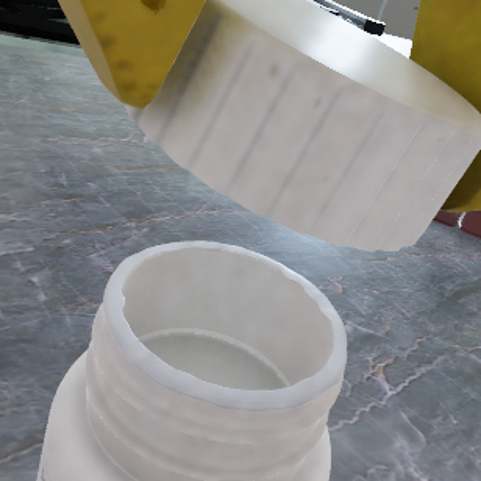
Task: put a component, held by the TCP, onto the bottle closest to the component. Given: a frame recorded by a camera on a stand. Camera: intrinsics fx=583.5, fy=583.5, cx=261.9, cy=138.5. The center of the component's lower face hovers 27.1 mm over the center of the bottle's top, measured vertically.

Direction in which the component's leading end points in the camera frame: [-0.45, 0.83, 0.34]
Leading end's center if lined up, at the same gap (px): [284, 136]

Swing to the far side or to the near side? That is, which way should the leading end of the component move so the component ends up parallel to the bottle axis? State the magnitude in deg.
1° to the near side

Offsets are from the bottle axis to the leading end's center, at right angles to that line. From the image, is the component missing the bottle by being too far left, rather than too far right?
Yes

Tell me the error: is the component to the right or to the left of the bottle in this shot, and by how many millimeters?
To the left, 0.9 millimeters

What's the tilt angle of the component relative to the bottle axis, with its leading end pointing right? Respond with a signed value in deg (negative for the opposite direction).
-11

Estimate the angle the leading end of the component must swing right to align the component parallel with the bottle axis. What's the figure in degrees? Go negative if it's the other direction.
11
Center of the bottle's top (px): [230, 306]
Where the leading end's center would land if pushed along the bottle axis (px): [221, 314]
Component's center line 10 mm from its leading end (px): [313, 70]
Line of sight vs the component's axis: 71°
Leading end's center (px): [275, 139]
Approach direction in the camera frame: [-0.28, 0.91, 0.32]
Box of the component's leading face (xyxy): [116, 56, 421, 252]

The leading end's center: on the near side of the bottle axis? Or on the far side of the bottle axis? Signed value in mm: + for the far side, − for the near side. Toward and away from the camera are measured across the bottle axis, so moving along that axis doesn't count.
-2.5

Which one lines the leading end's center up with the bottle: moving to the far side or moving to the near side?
Far side
